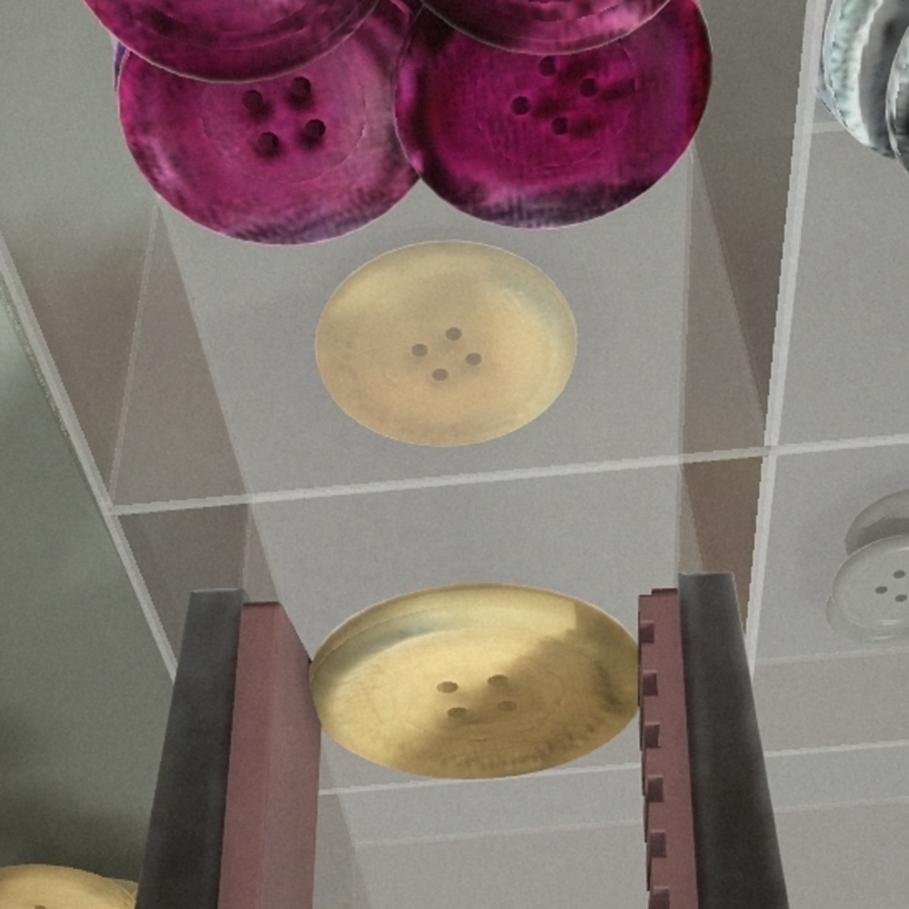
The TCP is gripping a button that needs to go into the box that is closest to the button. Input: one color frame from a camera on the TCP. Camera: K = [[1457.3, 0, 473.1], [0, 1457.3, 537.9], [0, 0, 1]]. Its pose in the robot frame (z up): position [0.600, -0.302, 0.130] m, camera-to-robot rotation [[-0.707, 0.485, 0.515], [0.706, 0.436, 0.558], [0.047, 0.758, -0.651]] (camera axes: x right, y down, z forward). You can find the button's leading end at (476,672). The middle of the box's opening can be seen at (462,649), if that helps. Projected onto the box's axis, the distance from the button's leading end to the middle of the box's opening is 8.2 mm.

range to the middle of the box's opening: 14.1 cm
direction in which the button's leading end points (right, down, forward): [-0.03, -0.80, 0.60]
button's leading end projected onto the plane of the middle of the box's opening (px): (472,600)
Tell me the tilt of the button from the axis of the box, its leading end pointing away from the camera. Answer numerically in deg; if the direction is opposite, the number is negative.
-4
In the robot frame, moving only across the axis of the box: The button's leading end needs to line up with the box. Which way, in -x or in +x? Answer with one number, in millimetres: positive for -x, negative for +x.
-6.1
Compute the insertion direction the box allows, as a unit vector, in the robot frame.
[0.00, 0.00, -1.00]
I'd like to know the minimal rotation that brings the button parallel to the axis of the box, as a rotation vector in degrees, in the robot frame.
[2, -3, 0]
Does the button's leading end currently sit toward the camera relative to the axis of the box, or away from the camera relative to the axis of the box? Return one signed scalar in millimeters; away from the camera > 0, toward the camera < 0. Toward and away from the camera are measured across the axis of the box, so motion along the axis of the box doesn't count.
-7.6
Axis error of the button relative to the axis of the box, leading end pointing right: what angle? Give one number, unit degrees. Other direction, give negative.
1
